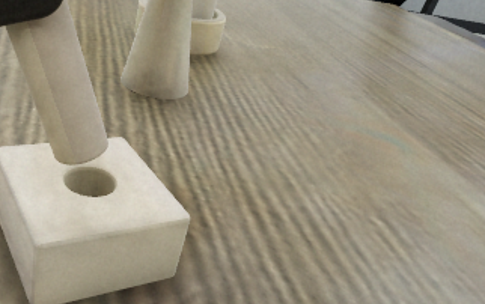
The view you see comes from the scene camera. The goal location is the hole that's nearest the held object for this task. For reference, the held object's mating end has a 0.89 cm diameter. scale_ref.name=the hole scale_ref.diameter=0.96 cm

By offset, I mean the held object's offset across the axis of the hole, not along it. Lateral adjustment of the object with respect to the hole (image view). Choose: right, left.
Right
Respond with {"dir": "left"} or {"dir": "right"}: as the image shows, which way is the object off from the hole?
{"dir": "left"}
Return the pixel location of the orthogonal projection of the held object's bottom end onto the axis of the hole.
(97, 127)
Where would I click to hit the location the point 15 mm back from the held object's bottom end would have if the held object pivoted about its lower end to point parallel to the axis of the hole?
(92, 60)
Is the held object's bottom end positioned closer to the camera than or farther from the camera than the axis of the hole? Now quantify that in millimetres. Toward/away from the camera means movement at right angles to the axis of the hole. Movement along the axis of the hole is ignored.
9 mm closer
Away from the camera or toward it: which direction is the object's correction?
Away from the camera.
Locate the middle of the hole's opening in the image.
(90, 179)
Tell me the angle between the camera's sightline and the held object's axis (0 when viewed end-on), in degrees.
64
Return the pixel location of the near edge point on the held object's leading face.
(80, 165)
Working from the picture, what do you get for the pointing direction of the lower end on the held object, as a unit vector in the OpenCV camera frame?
[0.20, 0.80, 0.56]
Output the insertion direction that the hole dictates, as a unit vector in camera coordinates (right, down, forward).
[-0.18, 0.81, 0.56]
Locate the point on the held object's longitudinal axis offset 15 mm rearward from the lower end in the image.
(53, 60)
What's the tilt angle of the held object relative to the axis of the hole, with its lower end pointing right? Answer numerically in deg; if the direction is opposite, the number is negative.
+22
